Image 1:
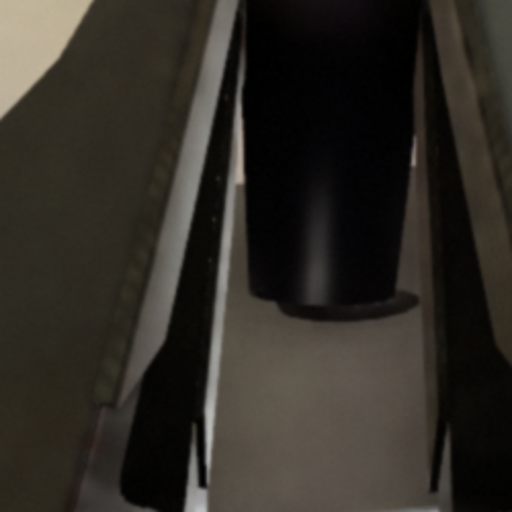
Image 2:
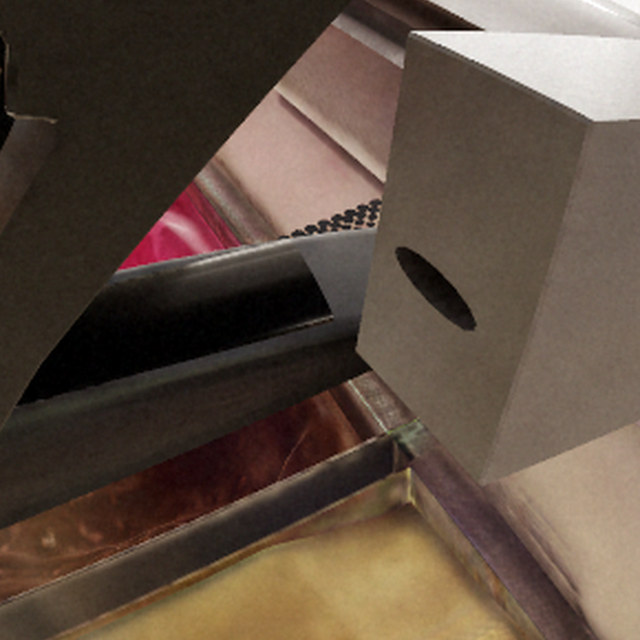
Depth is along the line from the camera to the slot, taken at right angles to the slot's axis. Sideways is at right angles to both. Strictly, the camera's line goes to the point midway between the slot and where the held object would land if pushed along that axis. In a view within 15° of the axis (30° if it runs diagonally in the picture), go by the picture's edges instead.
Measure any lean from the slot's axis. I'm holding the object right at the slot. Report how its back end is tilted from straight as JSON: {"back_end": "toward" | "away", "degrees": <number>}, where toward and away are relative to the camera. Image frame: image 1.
{"back_end": "away", "degrees": 7.4}
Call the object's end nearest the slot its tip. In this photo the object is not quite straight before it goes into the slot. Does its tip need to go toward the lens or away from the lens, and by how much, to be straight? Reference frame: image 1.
Away from the lens, 7.4°
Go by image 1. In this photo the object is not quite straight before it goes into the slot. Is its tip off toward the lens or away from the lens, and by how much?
Toward the lens, 7.4°
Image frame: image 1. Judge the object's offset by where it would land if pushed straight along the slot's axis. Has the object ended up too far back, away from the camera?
No
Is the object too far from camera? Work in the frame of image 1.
No
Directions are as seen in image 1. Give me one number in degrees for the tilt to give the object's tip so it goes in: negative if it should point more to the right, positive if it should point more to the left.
-13.8°
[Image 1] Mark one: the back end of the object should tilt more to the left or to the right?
left
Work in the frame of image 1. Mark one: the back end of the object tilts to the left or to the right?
right
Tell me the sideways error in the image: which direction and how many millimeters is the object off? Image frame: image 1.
Left, 2.2 mm
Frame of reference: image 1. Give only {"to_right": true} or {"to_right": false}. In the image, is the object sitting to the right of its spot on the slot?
{"to_right": false}
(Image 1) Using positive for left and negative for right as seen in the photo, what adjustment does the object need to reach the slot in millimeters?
-2.2 mm
